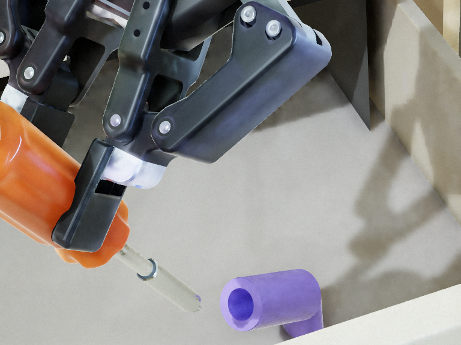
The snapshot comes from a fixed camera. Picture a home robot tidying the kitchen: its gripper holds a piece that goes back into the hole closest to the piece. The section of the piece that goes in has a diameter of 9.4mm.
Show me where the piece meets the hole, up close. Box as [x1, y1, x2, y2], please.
[120, 185, 280, 345]
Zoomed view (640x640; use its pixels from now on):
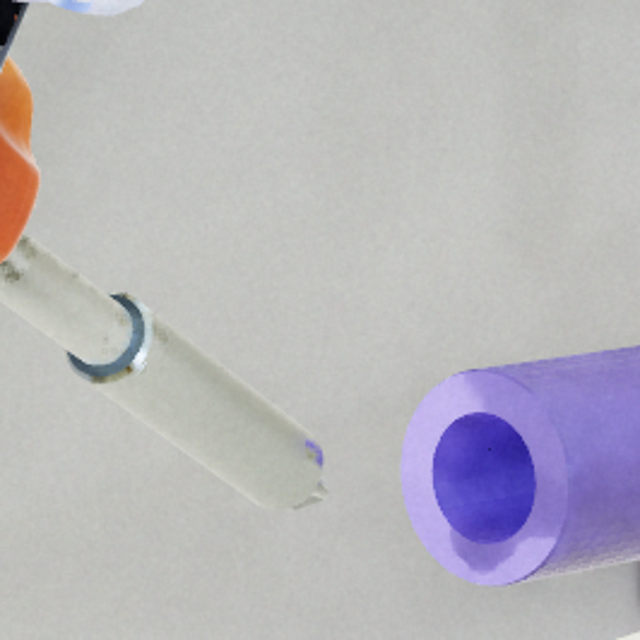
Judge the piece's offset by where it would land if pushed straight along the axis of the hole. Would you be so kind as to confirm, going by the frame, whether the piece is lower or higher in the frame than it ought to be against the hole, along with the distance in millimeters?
Higher, 1 mm
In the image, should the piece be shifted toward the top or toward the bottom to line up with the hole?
Toward the bottom
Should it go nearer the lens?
No
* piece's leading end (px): (322, 497)
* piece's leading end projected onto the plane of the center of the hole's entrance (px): (493, 468)
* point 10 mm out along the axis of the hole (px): (426, 488)
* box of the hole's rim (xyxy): [432, 412, 535, 544]
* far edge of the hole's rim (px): (433, 486)
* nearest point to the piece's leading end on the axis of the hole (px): (312, 507)
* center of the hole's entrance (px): (483, 478)
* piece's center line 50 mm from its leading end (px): (137, 359)
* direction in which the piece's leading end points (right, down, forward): [0.35, 0.36, 0.87]
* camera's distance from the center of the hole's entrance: 60.5 cm
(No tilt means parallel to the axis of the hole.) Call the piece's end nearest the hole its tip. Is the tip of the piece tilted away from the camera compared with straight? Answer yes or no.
yes
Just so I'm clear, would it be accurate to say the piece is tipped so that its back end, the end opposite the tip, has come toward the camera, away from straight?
Yes
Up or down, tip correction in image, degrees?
Up 19°
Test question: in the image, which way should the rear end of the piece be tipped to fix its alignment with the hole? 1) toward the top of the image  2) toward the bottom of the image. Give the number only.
2
